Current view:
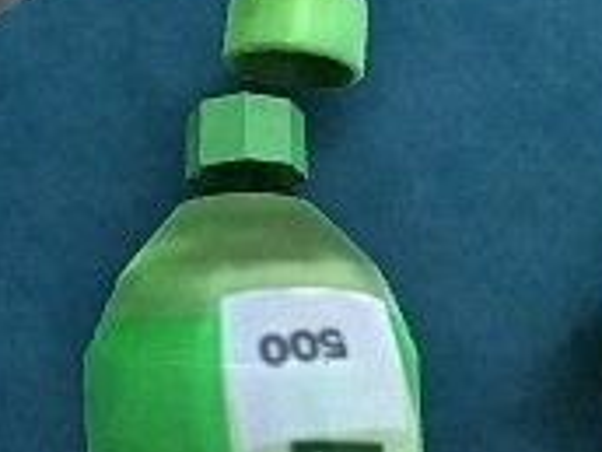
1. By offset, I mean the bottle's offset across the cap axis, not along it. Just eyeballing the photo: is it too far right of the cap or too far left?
It's too far left.

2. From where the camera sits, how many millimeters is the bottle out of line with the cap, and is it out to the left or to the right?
9.1 mm, to the left

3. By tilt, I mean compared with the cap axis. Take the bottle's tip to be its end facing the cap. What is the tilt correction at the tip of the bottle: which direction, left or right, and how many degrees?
Right, 7.4°

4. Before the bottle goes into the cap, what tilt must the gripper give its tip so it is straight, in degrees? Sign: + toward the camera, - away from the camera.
+10.1°

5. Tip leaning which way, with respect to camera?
Away from the camera.

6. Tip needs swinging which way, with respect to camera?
Toward the camera.
